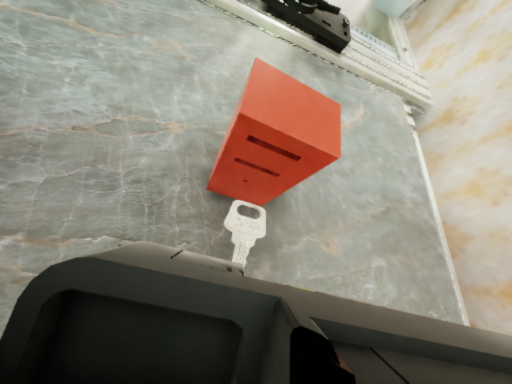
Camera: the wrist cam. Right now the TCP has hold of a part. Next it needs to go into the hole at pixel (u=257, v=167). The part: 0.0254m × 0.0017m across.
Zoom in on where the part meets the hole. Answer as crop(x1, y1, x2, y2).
crop(190, 150, 340, 300)
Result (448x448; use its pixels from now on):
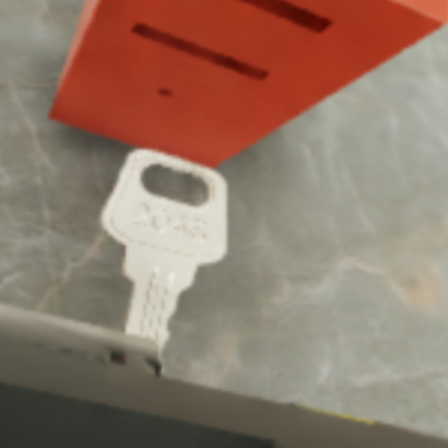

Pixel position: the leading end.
[180, 160]

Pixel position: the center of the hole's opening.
[202, 53]

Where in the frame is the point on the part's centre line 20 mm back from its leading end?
[159, 259]

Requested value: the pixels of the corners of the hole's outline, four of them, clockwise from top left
[136, 21], [270, 73], [260, 81], [130, 32]

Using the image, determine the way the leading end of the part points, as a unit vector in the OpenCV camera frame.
[0.18, -0.90, 0.40]

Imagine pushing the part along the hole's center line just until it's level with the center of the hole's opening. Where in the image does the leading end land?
[196, 85]

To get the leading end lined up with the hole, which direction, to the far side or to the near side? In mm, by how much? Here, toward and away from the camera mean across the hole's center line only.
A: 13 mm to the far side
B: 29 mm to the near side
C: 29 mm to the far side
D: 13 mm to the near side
D

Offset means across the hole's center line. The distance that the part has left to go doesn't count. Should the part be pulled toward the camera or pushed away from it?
pulled

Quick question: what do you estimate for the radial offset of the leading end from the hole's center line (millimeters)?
13 mm
